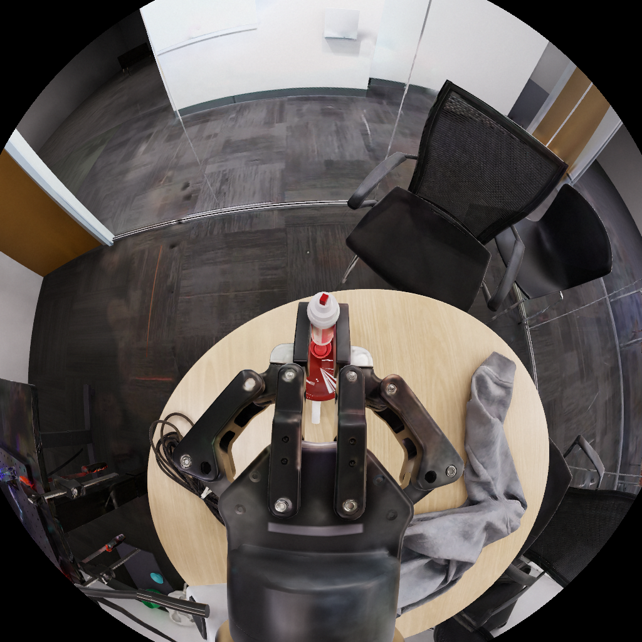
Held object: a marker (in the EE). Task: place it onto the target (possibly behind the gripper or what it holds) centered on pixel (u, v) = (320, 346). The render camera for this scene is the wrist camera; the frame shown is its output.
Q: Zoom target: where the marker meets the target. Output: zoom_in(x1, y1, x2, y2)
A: zoom_in(280, 280, 380, 380)
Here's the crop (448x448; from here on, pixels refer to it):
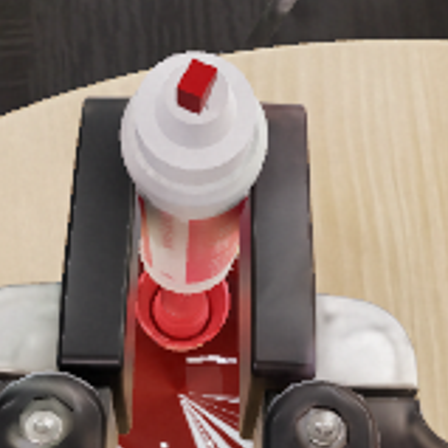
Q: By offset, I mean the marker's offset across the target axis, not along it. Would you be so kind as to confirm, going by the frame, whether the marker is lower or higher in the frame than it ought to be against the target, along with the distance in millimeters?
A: Higher, 9.1 mm
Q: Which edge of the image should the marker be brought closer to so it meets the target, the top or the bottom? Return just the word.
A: bottom
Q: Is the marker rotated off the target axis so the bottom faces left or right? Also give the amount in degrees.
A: 1° right
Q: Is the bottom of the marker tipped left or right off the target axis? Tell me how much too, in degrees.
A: 1° right
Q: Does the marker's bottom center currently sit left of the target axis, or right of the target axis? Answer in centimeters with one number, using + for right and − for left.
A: 0.09
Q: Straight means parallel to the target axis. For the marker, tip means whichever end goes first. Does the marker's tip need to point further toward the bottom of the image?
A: Yes
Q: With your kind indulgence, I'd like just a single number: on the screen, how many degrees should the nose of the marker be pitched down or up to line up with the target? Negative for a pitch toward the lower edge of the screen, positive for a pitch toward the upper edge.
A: -4°
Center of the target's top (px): (182, 295)
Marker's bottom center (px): (187, 247)
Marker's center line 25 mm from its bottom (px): (188, 226)
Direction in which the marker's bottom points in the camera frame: [0.00, 0.20, 0.98]
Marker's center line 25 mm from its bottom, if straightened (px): (191, 215)
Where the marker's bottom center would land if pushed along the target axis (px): (187, 249)
